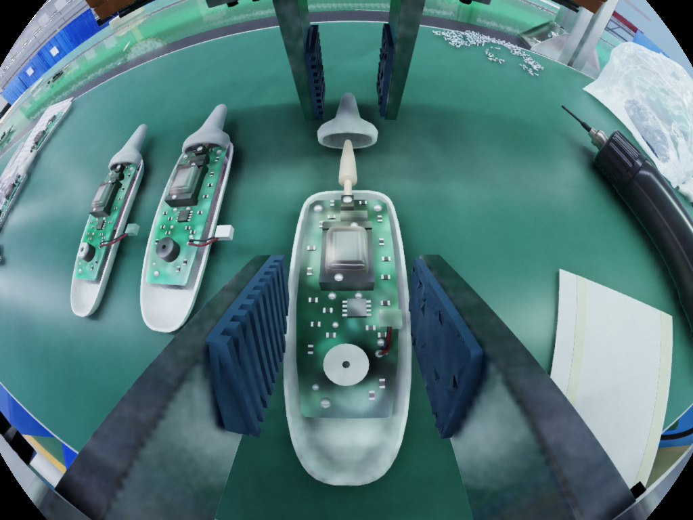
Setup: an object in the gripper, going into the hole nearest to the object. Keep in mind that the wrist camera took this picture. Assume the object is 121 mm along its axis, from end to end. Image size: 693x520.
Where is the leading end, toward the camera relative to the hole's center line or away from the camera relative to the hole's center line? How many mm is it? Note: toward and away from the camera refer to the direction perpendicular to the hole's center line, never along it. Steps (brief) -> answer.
Leading end at [348, 142], hole at [347, 140]
Gap along the axis ≈ 3.5 mm
Pushed straight in, it lands at [348, 136]
Its miss has a component of 3.6 px toward the camera
Scale that way ≈ 1.59 px/mm
Offset = 3.6 / 1.59 = 2.3 mm
Answer: 2.3 mm toward

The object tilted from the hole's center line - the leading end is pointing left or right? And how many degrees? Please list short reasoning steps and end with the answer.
Leading end at [348, 142]
50 mm back along its center line: [347, 239]
If it were straight, that would be at [346, 250]
The difference has a component of 1.0 px right
At about 3.1 px/mm, that's 1.0 / 3.1 = 0.3 mm
Its rear end leans asin(0.3 / 50) = 0° that way
Answer: 0°

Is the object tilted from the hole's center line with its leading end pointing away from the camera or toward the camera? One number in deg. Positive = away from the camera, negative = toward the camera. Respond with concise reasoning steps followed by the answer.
Leading end at [348, 142]
50 mm back along its center line: [347, 239]
If it were straight, that would be at [346, 250]
The difference has a component of 9.1 px toward the camera
At about 1.24 px/mm, that's 9.1 / 1.24 = 7.3 mm
Its rear end leans asin(7.3 / 50) = 8° that way, so its leading end points away from the camera
Answer: +8
